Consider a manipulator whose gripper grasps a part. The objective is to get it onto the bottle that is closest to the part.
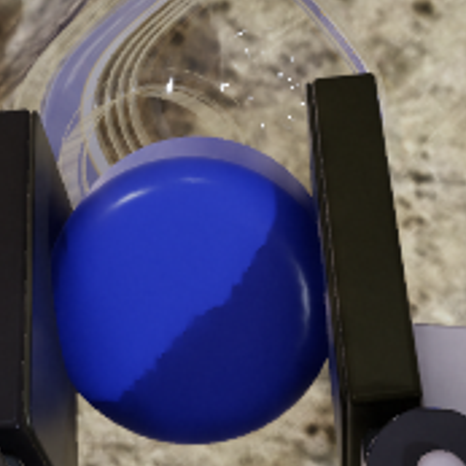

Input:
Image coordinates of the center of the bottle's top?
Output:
[143, 186]
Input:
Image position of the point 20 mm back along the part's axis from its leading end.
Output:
[188, 313]
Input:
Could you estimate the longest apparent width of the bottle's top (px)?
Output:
182 px
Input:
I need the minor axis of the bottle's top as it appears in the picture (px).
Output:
173 px
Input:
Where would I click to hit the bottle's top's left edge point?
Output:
[54, 184]
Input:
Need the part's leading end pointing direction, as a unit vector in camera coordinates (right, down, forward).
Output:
[0.05, -0.20, 0.98]
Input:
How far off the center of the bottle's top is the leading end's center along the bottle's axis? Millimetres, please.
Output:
Can't tell exactly from nearly end-on: roughly 18 to 37 mm. A side view would help.
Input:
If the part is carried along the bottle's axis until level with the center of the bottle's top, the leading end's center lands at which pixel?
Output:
[231, 224]
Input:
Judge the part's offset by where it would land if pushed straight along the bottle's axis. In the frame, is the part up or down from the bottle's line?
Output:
It's down from the line in the frame.
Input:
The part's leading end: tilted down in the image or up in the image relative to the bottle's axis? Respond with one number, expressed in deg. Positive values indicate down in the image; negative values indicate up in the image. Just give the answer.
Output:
0
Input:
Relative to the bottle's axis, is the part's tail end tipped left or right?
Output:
Right
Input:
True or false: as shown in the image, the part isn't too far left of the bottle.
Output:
True
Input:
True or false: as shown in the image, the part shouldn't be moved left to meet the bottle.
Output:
False
